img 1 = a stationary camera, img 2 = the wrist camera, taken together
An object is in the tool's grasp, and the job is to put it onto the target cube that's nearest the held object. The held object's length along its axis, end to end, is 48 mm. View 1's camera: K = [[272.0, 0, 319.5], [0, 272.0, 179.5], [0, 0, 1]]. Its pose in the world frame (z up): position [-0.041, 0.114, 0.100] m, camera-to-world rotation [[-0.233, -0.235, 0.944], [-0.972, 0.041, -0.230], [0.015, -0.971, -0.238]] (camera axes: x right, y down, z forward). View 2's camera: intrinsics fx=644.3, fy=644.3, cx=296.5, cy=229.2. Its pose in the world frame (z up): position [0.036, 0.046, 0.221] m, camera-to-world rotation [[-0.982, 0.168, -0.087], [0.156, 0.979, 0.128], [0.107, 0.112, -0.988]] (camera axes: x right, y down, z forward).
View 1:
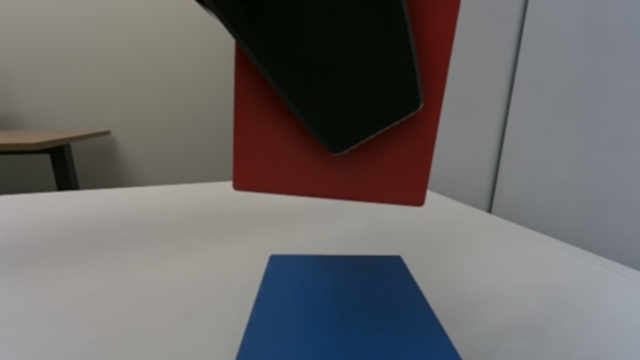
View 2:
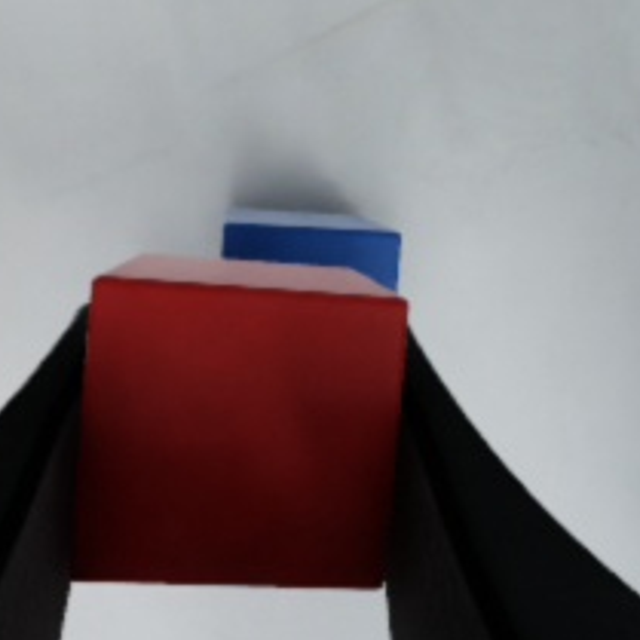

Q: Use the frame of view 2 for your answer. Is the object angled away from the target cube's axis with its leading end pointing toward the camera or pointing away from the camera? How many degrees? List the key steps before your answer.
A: Leading end at [240, 362]
30 mm back along its center line: [241, 402]
If it were straight, that would be at [243, 414]
The difference has a component of 12.1 px toward the camera
At about 5.36 px/mm, that's 12.1 / 5.36 = 2.3 mm
Its rear end leans asin(2.3 / 30) = 4° that way, so its leading end points away from the camera
Answer: away, 4°

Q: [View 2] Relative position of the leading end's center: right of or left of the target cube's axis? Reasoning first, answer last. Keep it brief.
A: Leading end at [240, 362], target cube at [308, 316]
Gap along the axis ≈ 29.2 mm
Pushed straight on, it lands at [238, 327]
Its miss has a component of 70.9 px left
Scale that way ≈ 3.7 px/mm
Offset = 70.9 / 3.7 = 19.2 mm
Answer: left

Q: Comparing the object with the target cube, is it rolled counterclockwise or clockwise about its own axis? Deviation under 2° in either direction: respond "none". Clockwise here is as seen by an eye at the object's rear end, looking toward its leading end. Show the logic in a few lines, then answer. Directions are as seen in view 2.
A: Across its leading end, its midline runs from [131, 355] to [345, 368]
Matched to the target cube, that would run from [131, 358] to [346, 365]
So it's rolled about 1° clockwise
Answer: none
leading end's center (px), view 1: [327, 178]
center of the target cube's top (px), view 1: [341, 296]
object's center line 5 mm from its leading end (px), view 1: [328, 163]
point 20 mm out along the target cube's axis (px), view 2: [318, 336]
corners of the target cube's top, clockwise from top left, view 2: [223, 222], [403, 232], [389, 404], [213, 400]
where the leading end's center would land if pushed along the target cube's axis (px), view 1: [325, 260]
